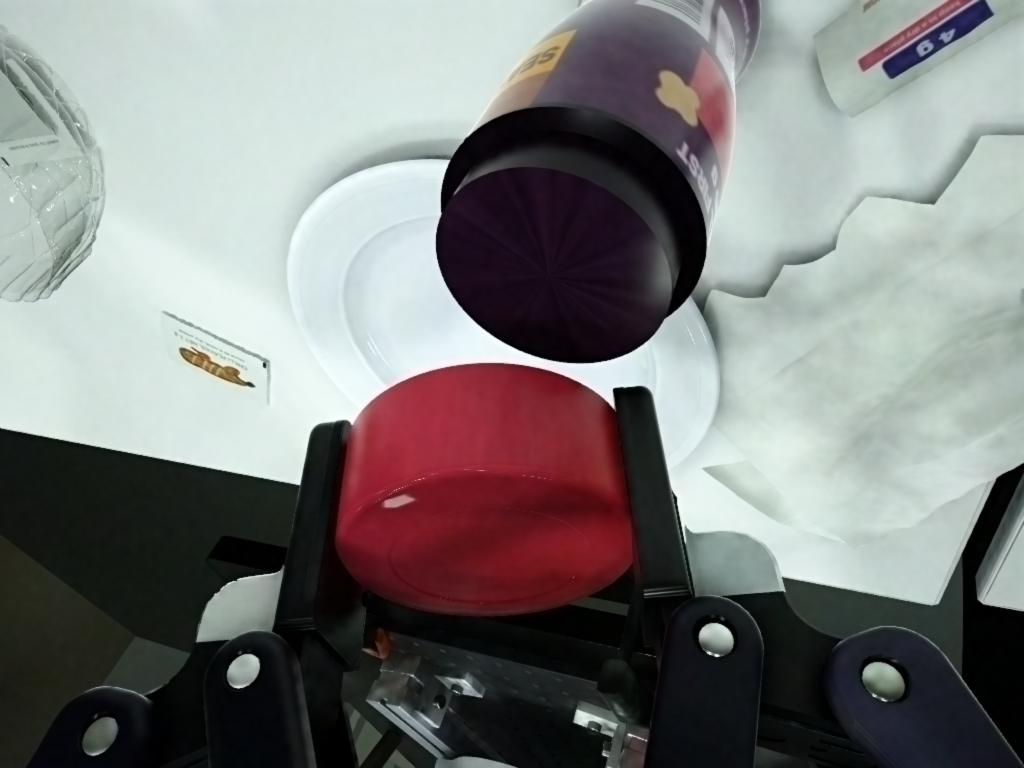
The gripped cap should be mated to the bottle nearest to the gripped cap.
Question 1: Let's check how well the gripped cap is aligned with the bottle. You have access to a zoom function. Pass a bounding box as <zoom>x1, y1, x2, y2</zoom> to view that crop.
<zoom>200, 0, 770, 570</zoom>
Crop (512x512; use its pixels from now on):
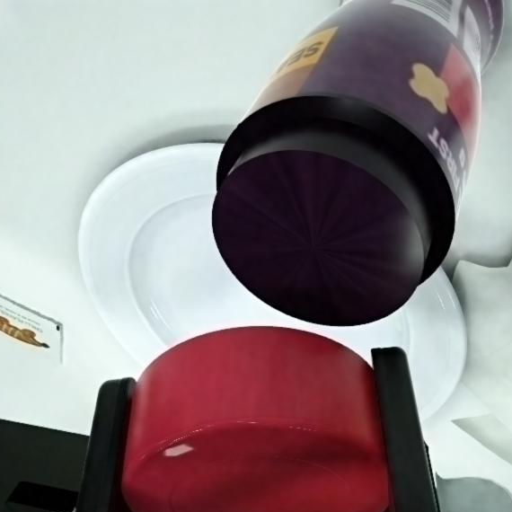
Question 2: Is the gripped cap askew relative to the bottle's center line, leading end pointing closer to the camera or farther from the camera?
Farther
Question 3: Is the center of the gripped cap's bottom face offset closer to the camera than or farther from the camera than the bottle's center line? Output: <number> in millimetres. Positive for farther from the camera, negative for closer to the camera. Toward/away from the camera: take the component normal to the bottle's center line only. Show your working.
Leading end at (258, 408), bottle at (313, 248)
Gap along the axis ≈ 22.5 mm
Pushed straight on, it lands at (293, 329)
Its miss has a component of 80.9 px farther from the camera
Scale that way ≈ 3.31 px/mm
Offset = 80.9 / 3.31 = 24.4 mm
Final answer: 24.4
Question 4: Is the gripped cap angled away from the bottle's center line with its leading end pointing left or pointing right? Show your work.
Leading end at (258, 408)
20 mm back along its center line: (260, 499)
If it were straight, that would be at (220, 494)
The difference has a component of 37.9 px right
At about 5.55 px/mm, that's 37.9 / 5.55 = 6.8 mm
Its tail end leans asin(6.8 / 20) = 20° that way, so its leading end points left
Final answer: Left
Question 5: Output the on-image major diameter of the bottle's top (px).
223 px
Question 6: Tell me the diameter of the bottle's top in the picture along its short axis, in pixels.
165 px
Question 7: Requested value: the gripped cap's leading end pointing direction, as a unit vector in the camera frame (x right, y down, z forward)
[-0.03, -0.75, 0.66]
